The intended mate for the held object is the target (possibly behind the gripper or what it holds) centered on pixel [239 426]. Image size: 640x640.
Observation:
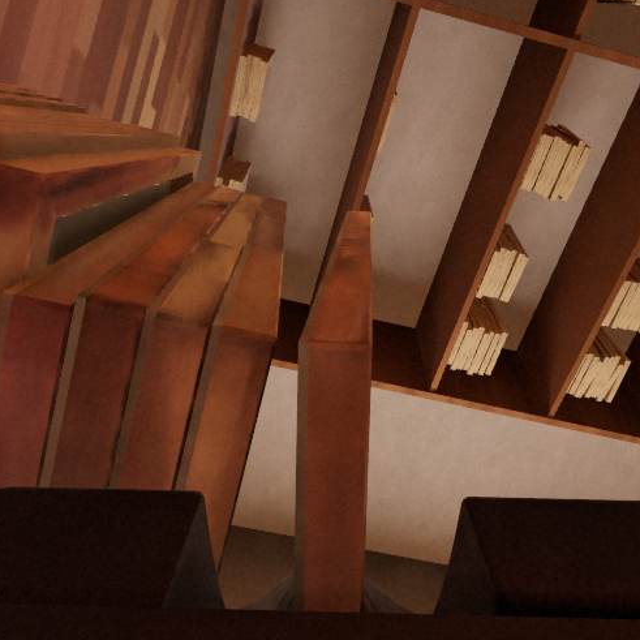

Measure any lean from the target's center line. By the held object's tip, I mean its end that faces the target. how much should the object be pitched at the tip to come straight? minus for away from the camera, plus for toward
+13°

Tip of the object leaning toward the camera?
No

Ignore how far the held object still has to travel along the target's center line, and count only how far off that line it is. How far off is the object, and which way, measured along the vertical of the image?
1.2 mm toward the bottom

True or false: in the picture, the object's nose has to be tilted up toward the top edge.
True

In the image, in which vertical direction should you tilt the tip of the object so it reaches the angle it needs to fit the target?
Up
